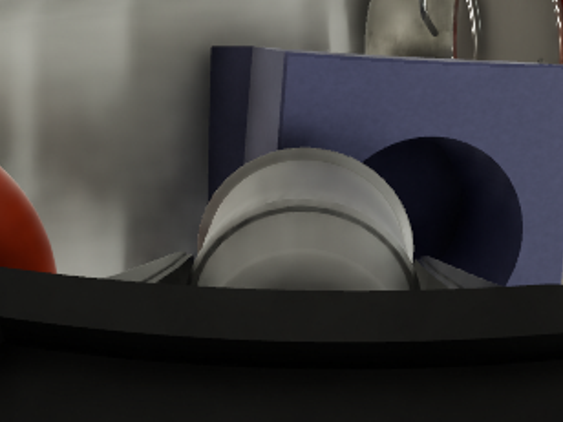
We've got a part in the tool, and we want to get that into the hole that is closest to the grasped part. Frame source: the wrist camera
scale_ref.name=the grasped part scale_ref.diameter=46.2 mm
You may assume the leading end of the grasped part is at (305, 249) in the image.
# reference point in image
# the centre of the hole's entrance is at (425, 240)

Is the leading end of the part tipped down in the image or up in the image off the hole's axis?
down

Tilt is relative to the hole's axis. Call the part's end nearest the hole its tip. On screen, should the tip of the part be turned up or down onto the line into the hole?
up
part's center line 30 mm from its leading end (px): (304, 283)
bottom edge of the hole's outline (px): (424, 338)
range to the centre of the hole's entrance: 21.7 cm
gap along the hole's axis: 6.7 mm
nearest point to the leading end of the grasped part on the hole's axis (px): (436, 246)
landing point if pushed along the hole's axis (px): (298, 242)
